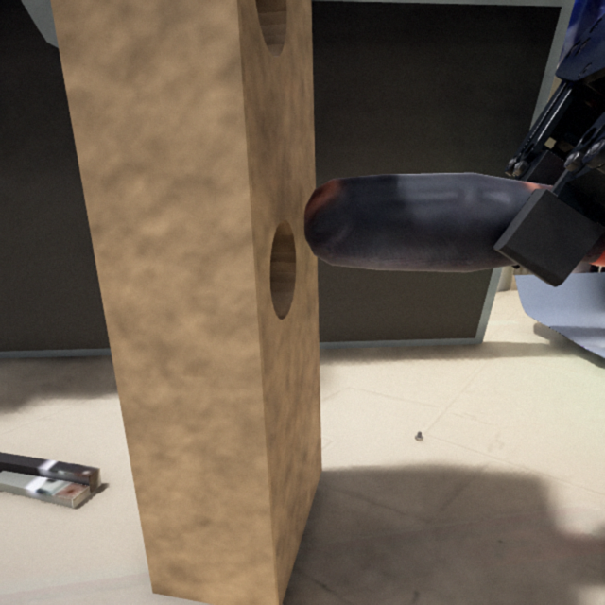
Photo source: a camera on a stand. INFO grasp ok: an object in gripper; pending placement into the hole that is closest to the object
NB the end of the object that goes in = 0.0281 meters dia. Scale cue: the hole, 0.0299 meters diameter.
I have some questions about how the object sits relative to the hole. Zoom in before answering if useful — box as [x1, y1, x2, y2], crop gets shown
[130, 20, 490, 380]
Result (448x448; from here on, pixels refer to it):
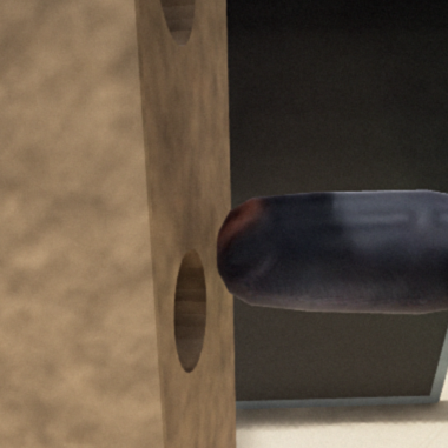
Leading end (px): x=216, y=251
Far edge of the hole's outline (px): x=206, y=308
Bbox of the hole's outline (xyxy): [173, 248, 206, 372]
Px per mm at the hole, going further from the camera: 1.1
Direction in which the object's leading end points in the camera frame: [-0.99, -0.02, 0.10]
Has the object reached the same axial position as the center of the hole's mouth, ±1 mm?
No
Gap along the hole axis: 5.2 mm
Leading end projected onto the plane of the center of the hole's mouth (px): x=195, y=251
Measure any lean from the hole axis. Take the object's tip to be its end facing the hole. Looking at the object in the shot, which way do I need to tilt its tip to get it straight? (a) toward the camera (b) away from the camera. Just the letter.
b
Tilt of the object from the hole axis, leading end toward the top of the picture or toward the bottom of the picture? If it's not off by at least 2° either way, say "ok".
ok
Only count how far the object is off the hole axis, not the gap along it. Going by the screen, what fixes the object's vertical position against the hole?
Bring it lower
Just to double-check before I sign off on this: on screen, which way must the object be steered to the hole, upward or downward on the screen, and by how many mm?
Downward, 14.2 mm
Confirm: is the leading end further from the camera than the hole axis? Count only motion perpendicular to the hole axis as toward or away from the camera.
Yes
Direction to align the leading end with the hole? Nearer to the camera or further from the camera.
Nearer
